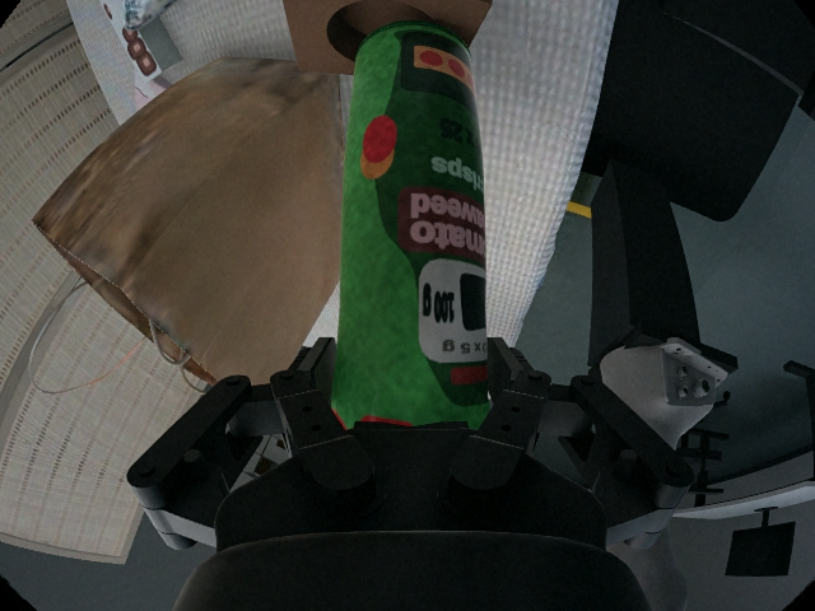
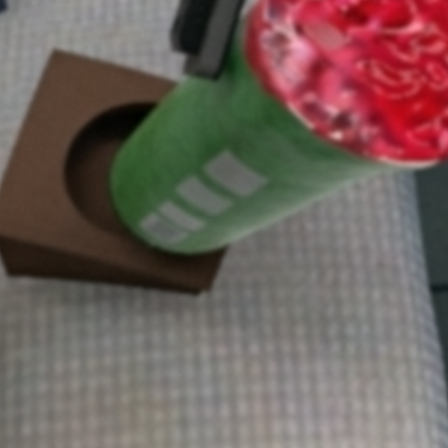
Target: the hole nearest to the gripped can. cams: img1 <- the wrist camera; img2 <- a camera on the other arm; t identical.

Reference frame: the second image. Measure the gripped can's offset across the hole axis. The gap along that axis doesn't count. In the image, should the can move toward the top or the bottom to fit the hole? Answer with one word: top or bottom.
top

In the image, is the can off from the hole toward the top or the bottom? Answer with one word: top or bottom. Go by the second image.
bottom
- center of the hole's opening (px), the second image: (142, 170)

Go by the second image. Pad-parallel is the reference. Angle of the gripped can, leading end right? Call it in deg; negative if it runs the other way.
1
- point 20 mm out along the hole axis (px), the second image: (146, 165)

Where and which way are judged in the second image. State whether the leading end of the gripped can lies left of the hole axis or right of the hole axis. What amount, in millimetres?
right, 17.0 mm
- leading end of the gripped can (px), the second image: (184, 186)
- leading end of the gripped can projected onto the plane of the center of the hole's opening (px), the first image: (416, 47)
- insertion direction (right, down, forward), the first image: [0.13, -0.99, -0.05]
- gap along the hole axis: 11.9 mm

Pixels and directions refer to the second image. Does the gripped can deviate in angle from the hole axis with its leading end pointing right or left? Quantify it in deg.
left, 8°

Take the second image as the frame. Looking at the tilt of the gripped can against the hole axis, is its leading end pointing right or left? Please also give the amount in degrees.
left, 8°

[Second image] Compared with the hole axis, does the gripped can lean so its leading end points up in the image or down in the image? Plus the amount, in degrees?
down, 7°
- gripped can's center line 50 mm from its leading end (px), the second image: (216, 162)
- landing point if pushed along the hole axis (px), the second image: (181, 188)
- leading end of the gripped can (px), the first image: (413, 61)
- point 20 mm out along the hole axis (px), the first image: (379, 62)
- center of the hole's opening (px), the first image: (384, 38)
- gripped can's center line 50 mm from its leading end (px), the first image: (413, 124)
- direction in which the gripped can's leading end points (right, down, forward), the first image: [0.01, -0.99, 0.11]

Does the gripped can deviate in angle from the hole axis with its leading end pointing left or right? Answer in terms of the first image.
left

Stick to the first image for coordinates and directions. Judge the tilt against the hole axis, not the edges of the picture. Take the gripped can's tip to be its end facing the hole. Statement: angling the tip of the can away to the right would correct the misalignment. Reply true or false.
true
